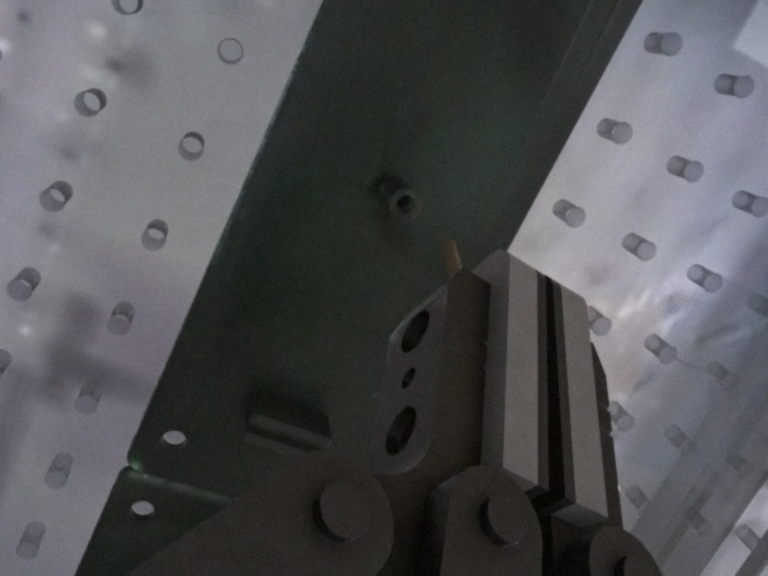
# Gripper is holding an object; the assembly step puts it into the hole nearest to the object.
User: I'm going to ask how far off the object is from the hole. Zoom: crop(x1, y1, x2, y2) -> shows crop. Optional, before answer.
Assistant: crop(390, 140, 530, 280)
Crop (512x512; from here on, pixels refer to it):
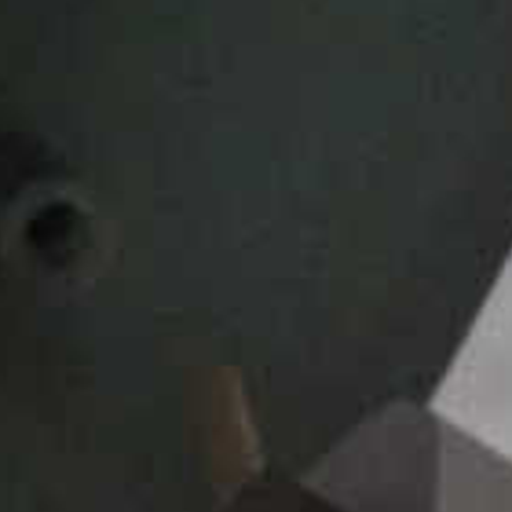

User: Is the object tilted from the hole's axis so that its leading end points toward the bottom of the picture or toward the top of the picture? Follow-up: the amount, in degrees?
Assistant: 11.0° up

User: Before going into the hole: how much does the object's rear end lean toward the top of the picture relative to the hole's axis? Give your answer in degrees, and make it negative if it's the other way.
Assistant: -11.0

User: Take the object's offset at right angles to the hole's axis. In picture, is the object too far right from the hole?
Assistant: Yes

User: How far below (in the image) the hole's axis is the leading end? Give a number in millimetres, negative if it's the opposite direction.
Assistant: -0.5

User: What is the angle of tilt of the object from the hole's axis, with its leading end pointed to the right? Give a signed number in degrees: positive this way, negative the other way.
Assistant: 6.4

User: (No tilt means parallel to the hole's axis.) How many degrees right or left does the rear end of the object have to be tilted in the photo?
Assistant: 6.4° right.

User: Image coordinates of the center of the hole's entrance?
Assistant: [58, 236]

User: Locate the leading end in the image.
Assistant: [214, 381]

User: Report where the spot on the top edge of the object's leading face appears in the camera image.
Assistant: [215, 360]

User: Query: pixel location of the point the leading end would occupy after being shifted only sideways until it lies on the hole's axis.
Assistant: [185, 392]

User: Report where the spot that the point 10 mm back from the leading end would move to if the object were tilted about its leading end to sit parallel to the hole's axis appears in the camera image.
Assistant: [264, 440]

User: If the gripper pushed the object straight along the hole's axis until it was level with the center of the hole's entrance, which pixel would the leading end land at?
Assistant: [82, 226]

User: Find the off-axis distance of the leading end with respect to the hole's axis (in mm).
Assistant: 1.7
